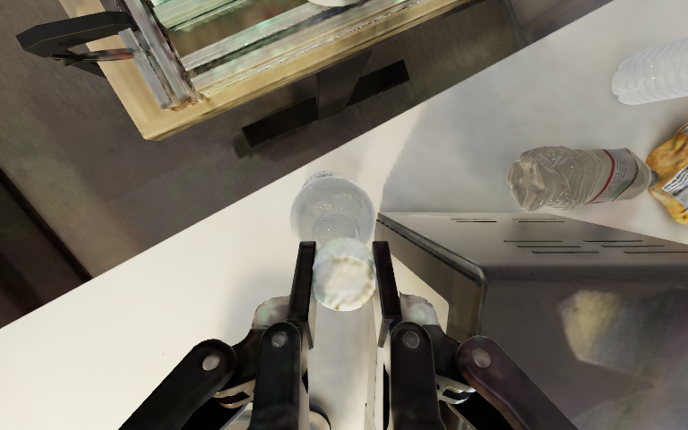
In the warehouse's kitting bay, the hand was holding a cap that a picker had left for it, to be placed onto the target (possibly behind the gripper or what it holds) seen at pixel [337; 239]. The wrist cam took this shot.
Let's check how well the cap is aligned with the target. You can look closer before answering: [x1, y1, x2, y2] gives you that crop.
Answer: [270, 210, 390, 330]
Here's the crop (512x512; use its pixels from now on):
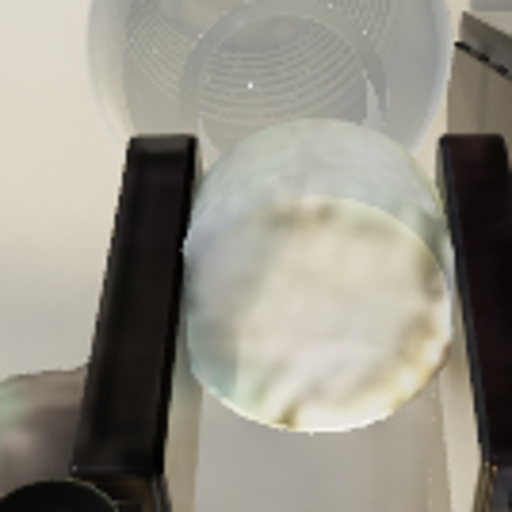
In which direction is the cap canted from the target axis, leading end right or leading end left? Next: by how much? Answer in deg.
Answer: Right, 6°
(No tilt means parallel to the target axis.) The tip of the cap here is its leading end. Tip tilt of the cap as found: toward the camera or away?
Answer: As found, the tip is tilted 5° toward the camera.
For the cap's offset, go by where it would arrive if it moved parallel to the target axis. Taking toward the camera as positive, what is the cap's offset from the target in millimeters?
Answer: -2 mm
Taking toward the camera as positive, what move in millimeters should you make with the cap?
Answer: 2 mm
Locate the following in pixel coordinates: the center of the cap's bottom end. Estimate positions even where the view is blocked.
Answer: (316, 241)
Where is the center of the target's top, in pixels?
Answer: (290, 126)
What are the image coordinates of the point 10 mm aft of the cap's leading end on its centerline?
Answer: (317, 293)
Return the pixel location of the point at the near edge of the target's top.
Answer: (268, 39)
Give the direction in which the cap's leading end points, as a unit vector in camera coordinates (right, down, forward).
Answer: [-0.01, -0.30, 0.95]
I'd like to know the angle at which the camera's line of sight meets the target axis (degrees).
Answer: 17°
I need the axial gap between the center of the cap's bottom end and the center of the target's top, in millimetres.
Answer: 34 mm
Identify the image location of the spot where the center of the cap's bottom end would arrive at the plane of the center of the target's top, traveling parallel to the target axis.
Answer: (290, 141)
